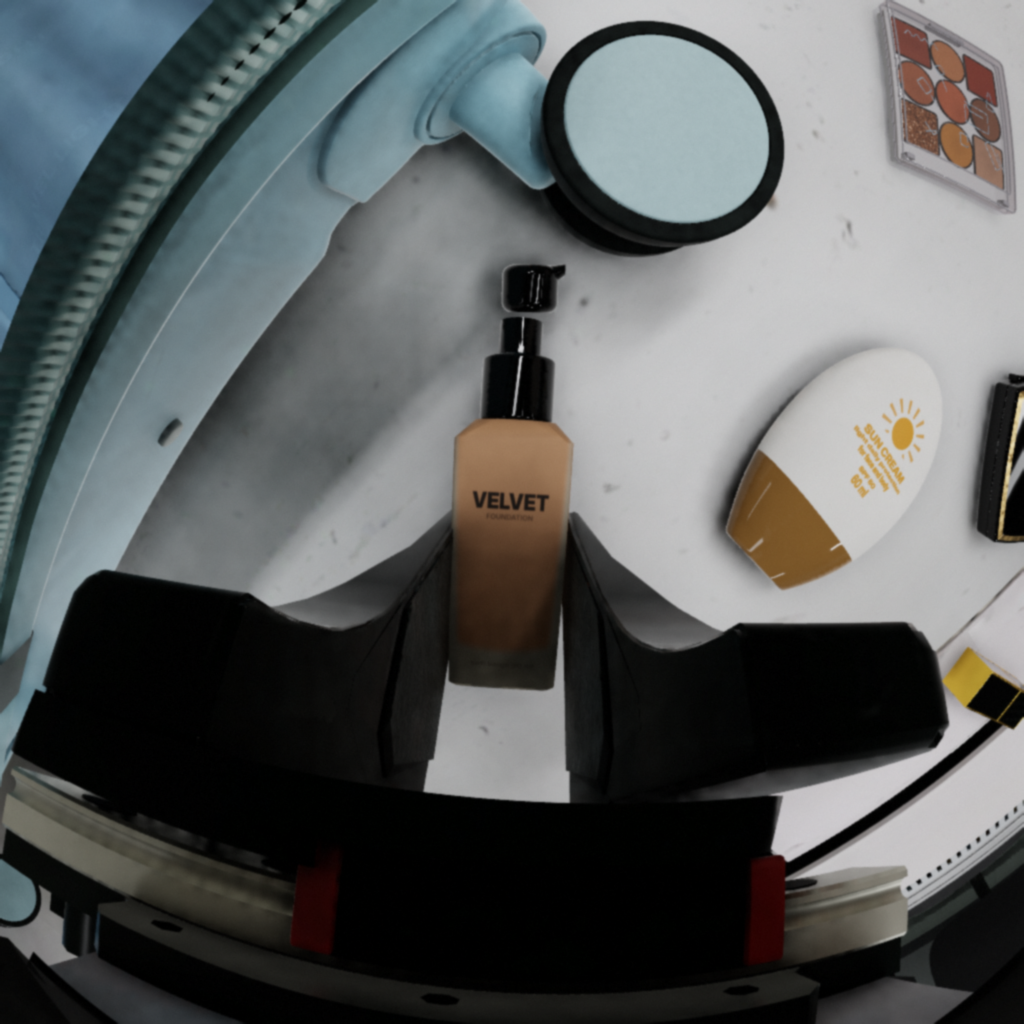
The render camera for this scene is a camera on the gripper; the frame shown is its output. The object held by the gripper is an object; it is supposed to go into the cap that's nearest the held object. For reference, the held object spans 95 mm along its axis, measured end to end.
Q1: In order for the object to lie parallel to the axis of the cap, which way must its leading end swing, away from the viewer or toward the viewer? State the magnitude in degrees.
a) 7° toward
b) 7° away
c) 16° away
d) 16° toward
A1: d

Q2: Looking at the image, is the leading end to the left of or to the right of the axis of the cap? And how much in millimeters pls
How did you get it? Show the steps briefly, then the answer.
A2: Leading end at [521, 322], cap at [529, 312]
Gap along the axis ≈ 2.9 mm
Pushed straight in, it lands at [522, 311]
Its miss has a component of 7.0 px to the left
Scale that way ≈ 3.75 px/mm
Offset = 7.0 / 3.75 = 1.9 mm
=> Left, 1.9 mm

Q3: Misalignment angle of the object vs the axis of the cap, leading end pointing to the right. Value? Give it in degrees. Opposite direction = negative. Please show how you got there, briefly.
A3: Leading end at [521, 322]
50 mm back along its center line: [511, 510]
If it were straight, that would be at [516, 499]
The difference has a component of 4.0 px to the left
At about 3.63 px/mm, that's 4.0 / 3.63 = 1.1 mm
Its tail end leans asin(1.1 / 50) = 1° that way, so its leading end points to the right
=> +1
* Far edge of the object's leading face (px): [521, 327]
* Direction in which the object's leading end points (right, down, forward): [0.05, -0.99, -0.10]
